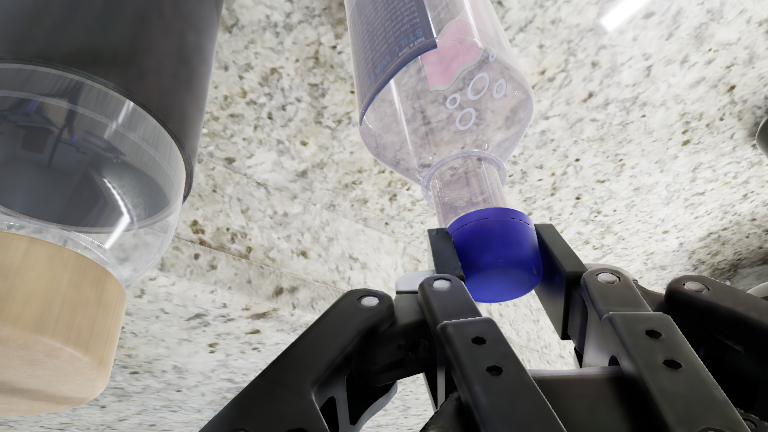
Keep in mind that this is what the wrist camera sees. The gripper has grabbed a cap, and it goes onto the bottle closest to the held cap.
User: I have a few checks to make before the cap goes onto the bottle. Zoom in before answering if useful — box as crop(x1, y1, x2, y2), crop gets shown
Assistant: crop(420, 170, 570, 320)
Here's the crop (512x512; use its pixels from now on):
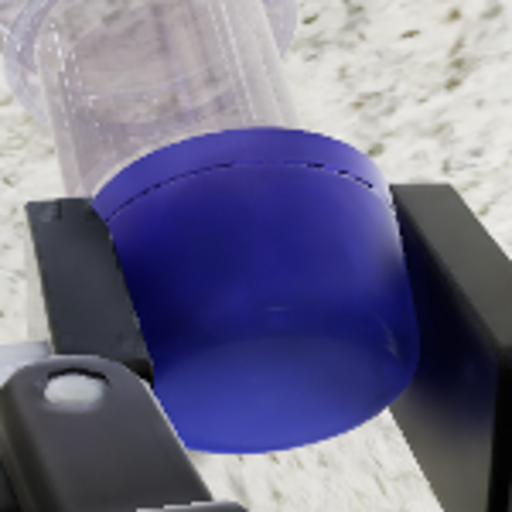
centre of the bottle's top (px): (192, 196)
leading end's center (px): (233, 217)
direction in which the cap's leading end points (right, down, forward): [-0.02, -0.80, 0.60]
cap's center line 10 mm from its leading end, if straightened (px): (258, 302)
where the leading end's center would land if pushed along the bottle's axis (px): (222, 179)
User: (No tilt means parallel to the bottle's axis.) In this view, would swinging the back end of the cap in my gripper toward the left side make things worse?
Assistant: Yes
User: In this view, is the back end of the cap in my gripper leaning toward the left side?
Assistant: Yes
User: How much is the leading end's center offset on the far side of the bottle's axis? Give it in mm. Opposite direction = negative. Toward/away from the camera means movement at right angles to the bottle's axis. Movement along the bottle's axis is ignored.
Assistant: -2
